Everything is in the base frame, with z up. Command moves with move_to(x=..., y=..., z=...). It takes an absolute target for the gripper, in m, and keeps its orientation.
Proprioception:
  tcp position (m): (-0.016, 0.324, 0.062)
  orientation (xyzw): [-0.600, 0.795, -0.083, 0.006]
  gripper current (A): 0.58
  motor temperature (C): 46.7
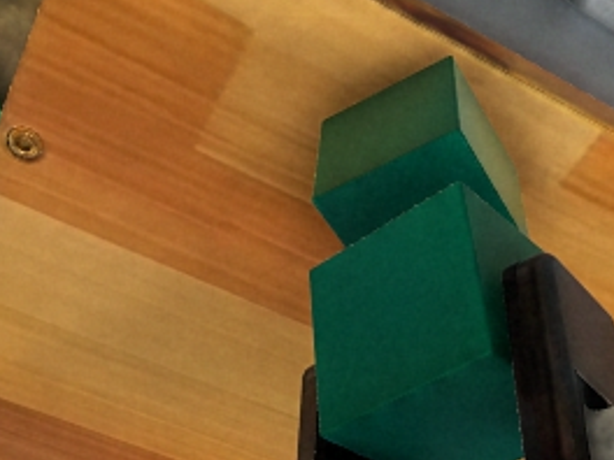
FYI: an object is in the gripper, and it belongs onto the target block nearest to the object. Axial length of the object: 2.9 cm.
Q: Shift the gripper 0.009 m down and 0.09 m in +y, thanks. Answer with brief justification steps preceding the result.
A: Now at (-0.016, 0.324, 0.062)
Move by (0.000, 0.090, -0.009)
x: -0.016 + 0.000 = -0.016
y: 0.324 + 0.090 = 0.414
z: 0.062 - 0.009 = 0.053
=> move_to(x=-0.016, y=0.414, z=0.053)
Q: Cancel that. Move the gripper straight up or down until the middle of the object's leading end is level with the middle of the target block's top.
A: move_to(x=-0.016, y=0.324, z=0.042)
